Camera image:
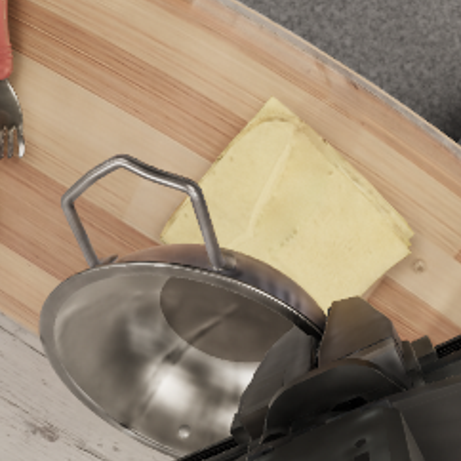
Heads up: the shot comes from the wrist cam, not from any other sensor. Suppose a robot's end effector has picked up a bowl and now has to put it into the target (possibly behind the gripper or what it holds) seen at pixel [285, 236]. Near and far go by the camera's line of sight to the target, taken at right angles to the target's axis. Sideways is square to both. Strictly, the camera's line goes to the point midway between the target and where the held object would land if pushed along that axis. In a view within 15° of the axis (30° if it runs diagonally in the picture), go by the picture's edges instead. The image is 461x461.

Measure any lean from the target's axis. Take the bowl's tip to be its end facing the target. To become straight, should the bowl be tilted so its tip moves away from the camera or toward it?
It should be tilted so its tip moves away from the camera.
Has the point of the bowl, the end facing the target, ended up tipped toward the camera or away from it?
Toward the camera
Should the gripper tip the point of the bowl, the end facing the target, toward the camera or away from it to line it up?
Away from it
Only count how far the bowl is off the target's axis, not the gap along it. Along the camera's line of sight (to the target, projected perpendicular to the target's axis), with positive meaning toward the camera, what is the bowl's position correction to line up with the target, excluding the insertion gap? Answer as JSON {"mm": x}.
{"mm": -17.7}
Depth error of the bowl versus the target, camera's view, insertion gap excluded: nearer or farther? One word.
nearer
